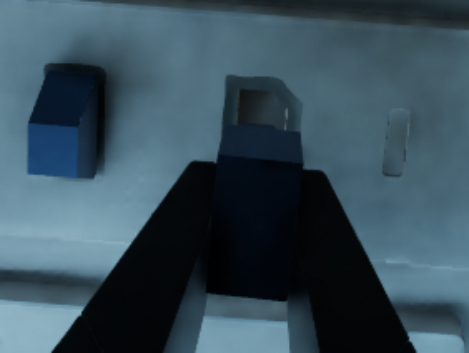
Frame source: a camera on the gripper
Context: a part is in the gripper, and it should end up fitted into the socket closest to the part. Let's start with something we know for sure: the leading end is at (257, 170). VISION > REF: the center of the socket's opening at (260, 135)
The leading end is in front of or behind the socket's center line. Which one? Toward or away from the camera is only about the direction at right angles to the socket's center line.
In front

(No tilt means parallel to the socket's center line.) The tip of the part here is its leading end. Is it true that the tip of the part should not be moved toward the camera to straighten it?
No

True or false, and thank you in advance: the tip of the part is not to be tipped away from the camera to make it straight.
True
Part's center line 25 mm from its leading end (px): (253, 224)
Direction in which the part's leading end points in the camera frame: [0.03, -0.22, 0.98]
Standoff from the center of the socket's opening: 24.5 mm
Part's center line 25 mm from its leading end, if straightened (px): (253, 232)
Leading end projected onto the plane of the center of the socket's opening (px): (260, 126)
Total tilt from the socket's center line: 2.8 degrees
